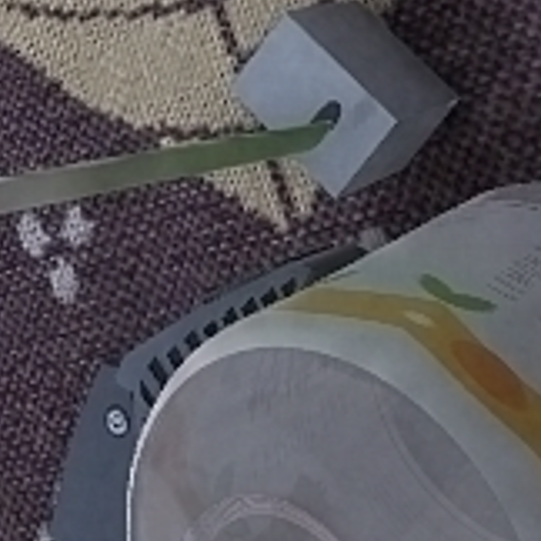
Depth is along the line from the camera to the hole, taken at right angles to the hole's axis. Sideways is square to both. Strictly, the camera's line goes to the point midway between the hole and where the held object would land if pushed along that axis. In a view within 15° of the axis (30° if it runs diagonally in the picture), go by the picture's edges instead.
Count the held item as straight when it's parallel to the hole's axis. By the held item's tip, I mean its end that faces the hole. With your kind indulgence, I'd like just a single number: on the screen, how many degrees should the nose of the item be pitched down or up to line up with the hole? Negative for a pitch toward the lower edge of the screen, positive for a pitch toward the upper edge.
+4.2°
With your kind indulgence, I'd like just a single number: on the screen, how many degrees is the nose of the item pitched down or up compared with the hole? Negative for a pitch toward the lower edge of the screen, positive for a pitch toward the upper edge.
-4.2°
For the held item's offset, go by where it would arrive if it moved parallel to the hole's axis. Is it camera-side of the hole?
Yes.
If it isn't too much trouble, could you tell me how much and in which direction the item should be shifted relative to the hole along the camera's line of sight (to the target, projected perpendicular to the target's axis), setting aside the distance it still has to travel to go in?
2.7 mm away from the camera
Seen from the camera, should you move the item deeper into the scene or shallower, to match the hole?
Deeper
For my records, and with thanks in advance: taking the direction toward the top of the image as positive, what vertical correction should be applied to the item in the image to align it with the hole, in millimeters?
+2.5 mm
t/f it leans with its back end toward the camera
false
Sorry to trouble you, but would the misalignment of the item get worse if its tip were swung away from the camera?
No
